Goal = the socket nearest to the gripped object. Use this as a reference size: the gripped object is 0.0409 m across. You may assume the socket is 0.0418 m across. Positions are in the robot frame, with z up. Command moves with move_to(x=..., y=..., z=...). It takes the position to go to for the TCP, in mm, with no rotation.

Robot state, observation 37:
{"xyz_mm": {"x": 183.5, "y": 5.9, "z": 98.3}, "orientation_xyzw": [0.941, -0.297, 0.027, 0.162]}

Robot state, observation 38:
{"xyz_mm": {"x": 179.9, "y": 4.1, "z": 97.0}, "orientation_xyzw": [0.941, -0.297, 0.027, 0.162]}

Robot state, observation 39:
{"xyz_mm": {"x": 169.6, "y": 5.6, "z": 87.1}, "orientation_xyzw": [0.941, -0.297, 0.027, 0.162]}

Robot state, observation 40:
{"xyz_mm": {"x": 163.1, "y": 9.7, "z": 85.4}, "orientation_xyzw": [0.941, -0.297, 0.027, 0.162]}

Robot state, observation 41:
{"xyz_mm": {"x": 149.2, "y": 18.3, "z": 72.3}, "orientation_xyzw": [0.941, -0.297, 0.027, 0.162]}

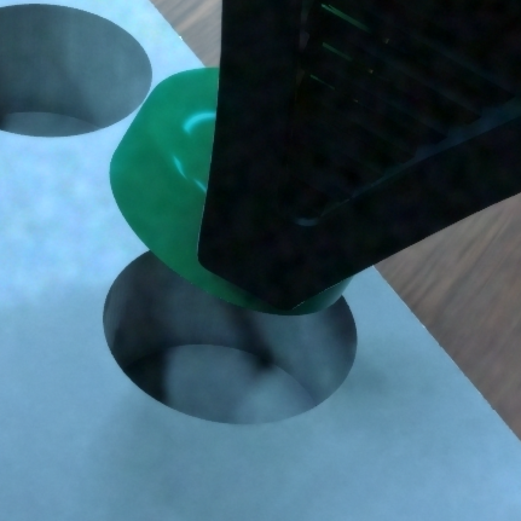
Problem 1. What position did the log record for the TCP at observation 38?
{"x": 179.9, "y": 4.1, "z": 97.0}
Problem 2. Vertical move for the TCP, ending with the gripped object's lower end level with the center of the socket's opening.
move_to(x=149.2, y=18.3, z=49.3)
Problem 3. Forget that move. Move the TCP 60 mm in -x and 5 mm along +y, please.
move_to(x=89.2, y=23.3, z=72.3)
